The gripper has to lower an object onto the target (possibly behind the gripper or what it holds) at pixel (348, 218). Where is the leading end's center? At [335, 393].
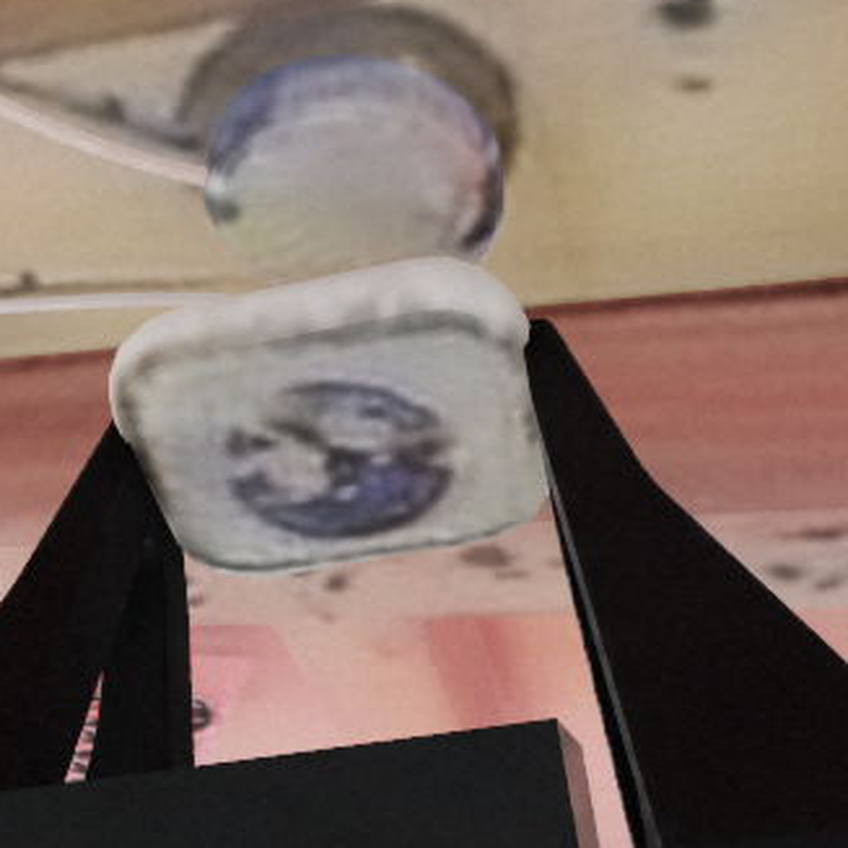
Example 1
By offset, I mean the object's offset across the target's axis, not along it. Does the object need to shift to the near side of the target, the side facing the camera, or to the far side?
near
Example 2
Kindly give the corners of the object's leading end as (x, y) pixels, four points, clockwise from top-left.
[104, 316], [494, 233], [547, 465], [205, 525]
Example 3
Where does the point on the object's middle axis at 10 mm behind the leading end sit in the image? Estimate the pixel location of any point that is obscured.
[337, 457]
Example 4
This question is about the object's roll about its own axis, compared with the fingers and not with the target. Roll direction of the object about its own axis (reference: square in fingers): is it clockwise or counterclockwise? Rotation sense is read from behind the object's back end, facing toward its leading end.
Counterclockwise
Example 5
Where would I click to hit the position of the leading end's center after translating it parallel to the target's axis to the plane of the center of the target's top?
[348, 268]
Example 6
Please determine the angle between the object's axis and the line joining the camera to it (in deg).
44 degrees
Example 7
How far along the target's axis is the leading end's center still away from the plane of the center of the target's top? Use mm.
18.9 mm
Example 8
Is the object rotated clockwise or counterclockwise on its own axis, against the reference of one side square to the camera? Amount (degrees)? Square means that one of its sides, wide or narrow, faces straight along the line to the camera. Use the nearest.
Counterclockwise, 13 degrees
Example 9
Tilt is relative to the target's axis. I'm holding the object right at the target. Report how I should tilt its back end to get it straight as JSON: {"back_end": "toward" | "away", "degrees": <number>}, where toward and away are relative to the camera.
{"back_end": "away", "degrees": 10}
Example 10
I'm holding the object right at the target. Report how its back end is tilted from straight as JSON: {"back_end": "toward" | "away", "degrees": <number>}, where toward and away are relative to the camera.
{"back_end": "toward", "degrees": 10}
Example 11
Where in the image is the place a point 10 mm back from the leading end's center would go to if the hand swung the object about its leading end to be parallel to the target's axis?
[328, 467]
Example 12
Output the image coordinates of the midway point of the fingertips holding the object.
[336, 399]
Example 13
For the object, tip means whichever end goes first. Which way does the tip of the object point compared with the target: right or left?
Left
